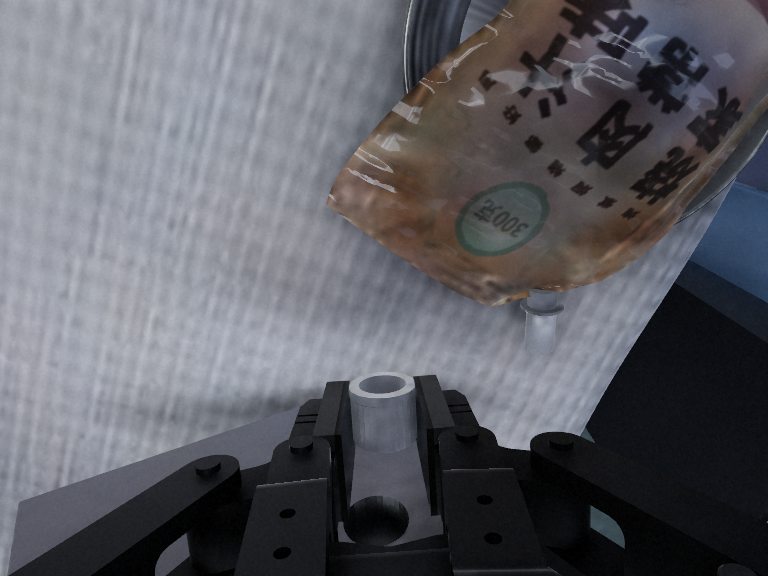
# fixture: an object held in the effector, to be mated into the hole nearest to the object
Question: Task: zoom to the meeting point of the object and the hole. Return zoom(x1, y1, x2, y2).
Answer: zoom(260, 296, 540, 576)
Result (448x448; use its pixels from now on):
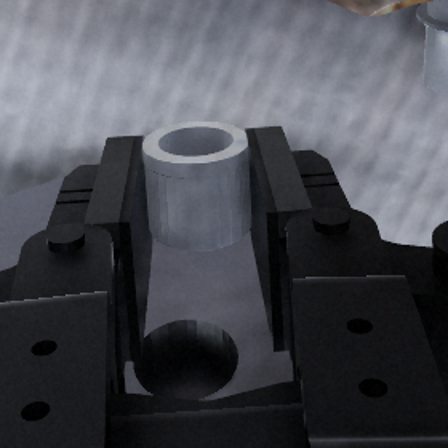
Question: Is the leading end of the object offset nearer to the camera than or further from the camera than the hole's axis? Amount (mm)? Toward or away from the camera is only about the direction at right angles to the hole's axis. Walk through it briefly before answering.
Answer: Leading end at (200, 226), hole at (185, 358)
Gap along the axis ≈ 27.2 mm
Pushed straight in, it lands at (209, 342)
Its miss has a component of 13.2 px further from the camera
Scale that way ≈ 4.0 px/mm
Offset = 13.2 / 4.0 = 3.3 mm
Final answer: Further, 3.3 mm
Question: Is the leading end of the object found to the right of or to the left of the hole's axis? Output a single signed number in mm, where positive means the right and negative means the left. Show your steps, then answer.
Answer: Leading end at (200, 226), hole at (185, 358)
Gap along the axis ≈ 27.2 mm
Pushed straight in, it lands at (209, 342)
Its miss has a component of 25.0 px to the right
Scale that way ≈ 5.23 px/mm
Offset = 25.0 / 5.23 = 4.8 mm
Final answer: +4.8
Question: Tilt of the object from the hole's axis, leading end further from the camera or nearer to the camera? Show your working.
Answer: Leading end at (200, 226)
10 mm back along its center line: (197, 175)
If it were straight, that would be at (197, 179)
The difference has a component of 5.3 px further from the camera
At about 3.24 px/mm, that's 5.3 / 3.24 = 1.6 mm
Its tail end leans asin(1.6 / 10) = 9° that way, so its leading end points nearer to the camera
Final answer: Nearer
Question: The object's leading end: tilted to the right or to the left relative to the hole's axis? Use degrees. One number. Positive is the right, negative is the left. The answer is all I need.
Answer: -1
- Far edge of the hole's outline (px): (183, 319)
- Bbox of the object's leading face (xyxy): [149, 202, 252, 253]
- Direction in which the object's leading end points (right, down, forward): [0.05, 0.98, 0.21]
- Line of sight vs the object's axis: 62 degrees
